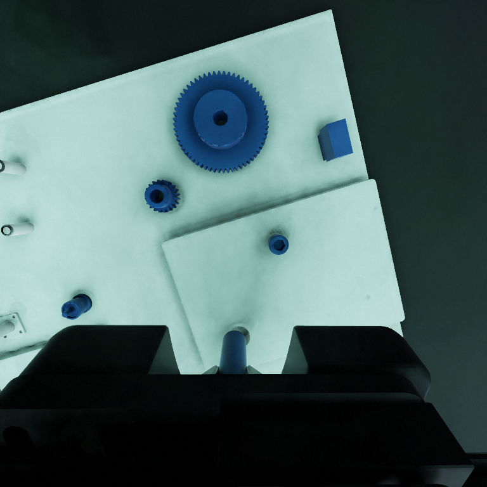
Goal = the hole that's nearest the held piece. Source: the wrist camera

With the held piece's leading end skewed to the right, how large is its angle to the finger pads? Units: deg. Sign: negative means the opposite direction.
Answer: 1
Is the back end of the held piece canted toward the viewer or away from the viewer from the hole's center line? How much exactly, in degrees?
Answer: 0°
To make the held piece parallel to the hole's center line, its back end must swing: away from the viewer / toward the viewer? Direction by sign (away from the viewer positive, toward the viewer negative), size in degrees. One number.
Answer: 0
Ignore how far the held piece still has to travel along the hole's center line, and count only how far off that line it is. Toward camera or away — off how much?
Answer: 2.1 mm toward the camera.
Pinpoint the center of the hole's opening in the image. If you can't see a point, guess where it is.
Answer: (238, 337)
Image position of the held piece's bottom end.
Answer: (234, 341)
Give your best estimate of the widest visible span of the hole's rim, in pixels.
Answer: 23
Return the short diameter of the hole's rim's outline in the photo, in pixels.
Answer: 22
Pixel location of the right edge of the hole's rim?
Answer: (250, 337)
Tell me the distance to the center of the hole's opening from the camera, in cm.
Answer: 20.8 cm
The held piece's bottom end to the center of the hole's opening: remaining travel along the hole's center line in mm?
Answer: 9.0 mm
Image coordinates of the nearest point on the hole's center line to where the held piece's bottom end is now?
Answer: (238, 343)
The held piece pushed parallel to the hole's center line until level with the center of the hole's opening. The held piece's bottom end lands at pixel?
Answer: (234, 334)
